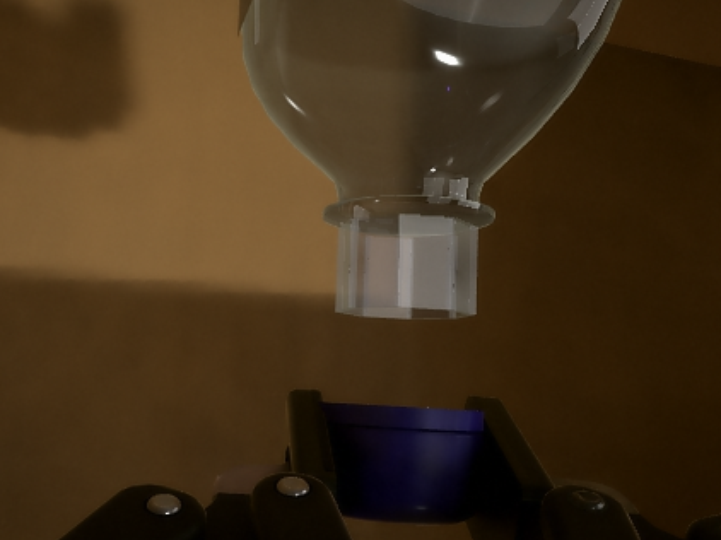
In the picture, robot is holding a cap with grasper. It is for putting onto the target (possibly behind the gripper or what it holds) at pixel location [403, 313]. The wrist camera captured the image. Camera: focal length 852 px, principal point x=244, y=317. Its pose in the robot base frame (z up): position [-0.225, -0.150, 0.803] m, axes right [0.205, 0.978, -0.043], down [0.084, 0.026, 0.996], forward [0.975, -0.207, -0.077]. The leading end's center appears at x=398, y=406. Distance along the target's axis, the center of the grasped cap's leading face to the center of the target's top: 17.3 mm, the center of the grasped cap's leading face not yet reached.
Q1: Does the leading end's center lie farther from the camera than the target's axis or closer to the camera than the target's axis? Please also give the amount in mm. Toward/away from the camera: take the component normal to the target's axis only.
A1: Hard to tell from this view: somewhere between 0.0 mm and 15.0 mm farther. I'd look again from closer, or from another side.
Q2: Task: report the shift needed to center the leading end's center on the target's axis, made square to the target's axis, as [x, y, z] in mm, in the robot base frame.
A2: [-2.0, 0.5, 0.0]
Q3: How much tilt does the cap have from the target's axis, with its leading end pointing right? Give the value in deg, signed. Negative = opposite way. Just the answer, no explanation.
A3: +1
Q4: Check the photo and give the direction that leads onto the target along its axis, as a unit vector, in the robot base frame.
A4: [0.00, 0.00, -1.00]
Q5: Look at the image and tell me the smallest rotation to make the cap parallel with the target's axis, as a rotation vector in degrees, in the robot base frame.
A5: [-1, 1, 0]
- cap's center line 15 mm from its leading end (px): x=395, y=487
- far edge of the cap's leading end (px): x=398, y=406
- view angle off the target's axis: 85°
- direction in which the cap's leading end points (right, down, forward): [0.06, -0.99, 0.09]
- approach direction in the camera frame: [0.04, -1.00, 0.08]
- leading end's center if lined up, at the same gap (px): x=401, y=406
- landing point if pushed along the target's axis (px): x=401, y=314
